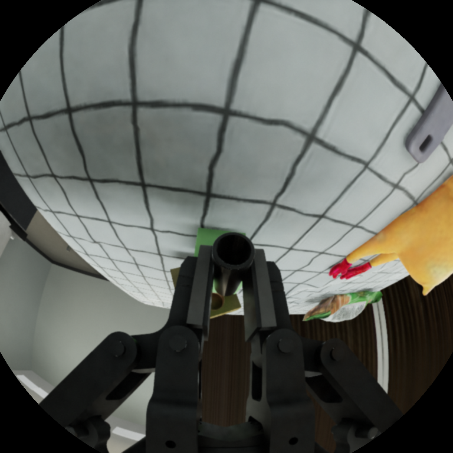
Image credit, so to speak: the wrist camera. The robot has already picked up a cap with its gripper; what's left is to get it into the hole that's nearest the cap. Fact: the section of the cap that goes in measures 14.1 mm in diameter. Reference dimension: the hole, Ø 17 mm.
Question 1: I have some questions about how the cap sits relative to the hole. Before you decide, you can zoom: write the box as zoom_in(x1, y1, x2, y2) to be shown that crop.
zoom_in(180, 240, 280, 340)
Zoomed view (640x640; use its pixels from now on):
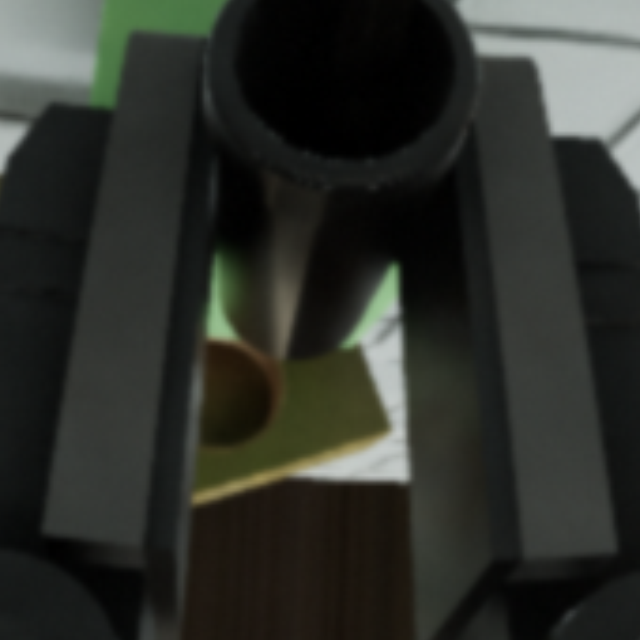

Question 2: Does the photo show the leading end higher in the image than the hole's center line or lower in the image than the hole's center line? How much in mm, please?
lower, 0.6 mm

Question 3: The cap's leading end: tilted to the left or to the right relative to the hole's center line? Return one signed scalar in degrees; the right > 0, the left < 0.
4

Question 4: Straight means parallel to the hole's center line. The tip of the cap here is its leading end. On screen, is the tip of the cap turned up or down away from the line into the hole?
down

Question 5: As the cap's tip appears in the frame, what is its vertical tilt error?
Tip tilted down
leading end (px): (292, 290)
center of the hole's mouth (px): (217, 384)
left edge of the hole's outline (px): (152, 381)
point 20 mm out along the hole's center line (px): (229, 353)
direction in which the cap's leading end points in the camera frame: [-0.07, 0.60, 0.80]
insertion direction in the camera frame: [-0.14, 0.56, 0.82]
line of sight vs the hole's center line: 12 deg
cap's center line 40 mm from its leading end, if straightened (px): (382, 110)
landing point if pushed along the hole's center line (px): (242, 390)
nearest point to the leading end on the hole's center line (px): (256, 283)
